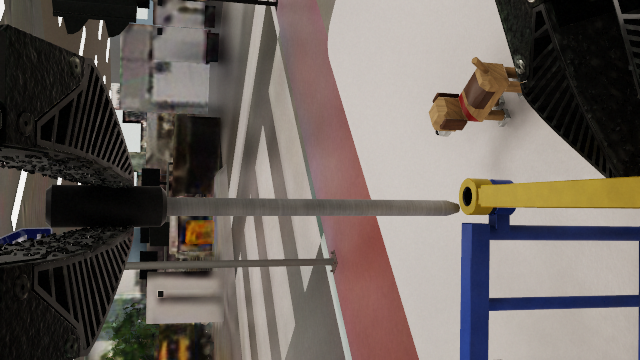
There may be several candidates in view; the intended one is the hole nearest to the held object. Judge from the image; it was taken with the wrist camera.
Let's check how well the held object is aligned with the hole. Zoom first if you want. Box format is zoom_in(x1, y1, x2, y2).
zoom_in(370, 140, 480, 250)
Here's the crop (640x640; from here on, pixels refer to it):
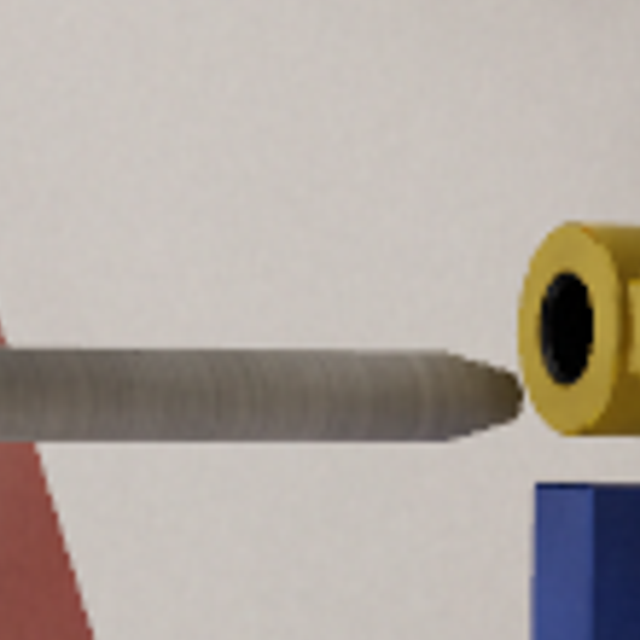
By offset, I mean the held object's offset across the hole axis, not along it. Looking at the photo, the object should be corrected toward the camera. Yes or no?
Yes
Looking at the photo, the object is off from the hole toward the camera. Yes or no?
No
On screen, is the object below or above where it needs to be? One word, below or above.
below
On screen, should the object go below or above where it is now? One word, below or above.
above
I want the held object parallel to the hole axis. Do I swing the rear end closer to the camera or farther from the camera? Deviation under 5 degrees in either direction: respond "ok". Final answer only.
farther
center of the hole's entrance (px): (565, 328)
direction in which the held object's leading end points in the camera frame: [0.93, 0.02, 0.37]
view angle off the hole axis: 61.9 degrees
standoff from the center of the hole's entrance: 2.7 mm
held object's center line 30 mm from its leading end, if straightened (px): (80, 388)
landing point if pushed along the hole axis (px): (545, 397)
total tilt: 6.4 degrees
